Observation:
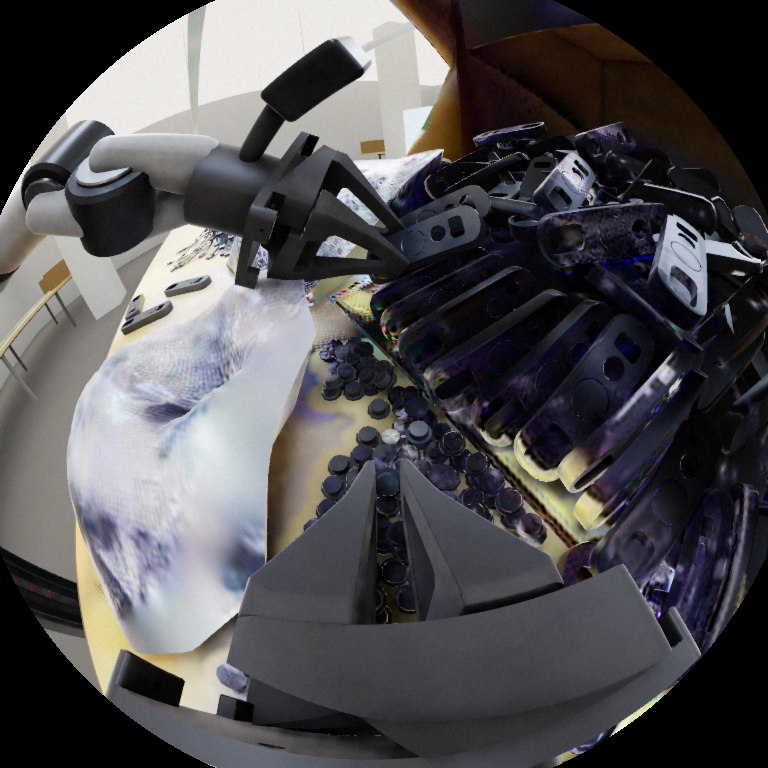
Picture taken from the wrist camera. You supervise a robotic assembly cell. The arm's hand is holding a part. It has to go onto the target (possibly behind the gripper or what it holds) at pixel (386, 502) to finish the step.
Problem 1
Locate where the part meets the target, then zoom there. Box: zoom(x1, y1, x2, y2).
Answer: zoom(330, 430, 430, 530)
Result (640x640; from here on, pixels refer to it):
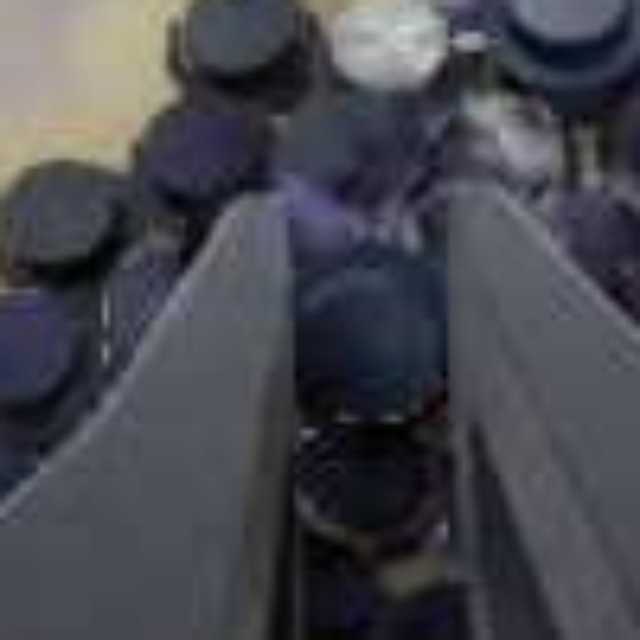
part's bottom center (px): (368, 336)
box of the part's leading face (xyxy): [270, 241, 465, 429]
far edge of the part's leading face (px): (347, 242)
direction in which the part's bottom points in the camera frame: [-0.03, 0.12, 0.99]
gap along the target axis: 6.5 mm
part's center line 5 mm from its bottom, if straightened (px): (362, 305)
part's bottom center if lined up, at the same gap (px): (355, 430)
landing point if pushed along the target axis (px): (375, 373)
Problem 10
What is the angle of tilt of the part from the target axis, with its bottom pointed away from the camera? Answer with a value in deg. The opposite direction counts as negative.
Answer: +37
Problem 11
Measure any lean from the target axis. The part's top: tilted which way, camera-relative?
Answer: Toward the camera.
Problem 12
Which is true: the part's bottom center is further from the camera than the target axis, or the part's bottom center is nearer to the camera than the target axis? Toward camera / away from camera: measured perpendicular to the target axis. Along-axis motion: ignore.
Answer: further
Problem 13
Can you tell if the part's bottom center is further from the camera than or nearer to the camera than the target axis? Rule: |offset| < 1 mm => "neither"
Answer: further
